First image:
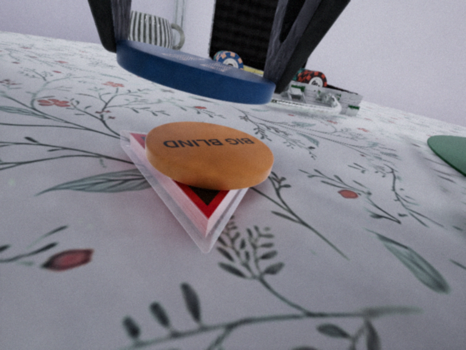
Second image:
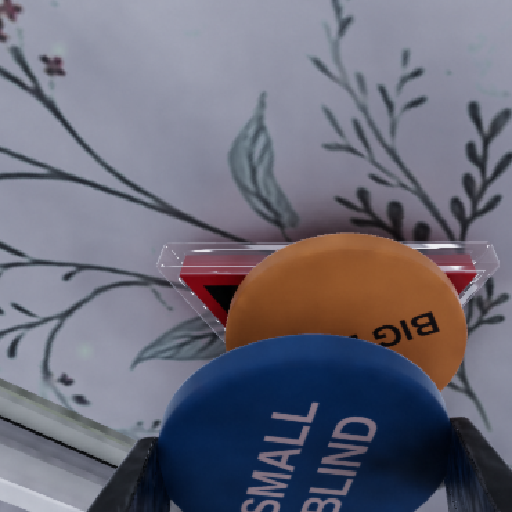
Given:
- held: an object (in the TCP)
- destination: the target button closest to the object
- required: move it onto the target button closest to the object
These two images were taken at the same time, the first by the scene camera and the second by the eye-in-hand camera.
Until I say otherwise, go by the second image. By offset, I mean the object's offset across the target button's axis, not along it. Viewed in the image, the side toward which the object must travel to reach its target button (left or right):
Right

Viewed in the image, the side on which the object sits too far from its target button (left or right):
Left

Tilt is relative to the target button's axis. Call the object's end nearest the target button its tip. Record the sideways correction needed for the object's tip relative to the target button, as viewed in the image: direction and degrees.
Right, 4°

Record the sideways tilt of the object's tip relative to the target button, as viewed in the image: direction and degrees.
Left, 4°

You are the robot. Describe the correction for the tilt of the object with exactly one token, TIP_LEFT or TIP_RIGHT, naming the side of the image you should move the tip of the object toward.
TIP_RIGHT
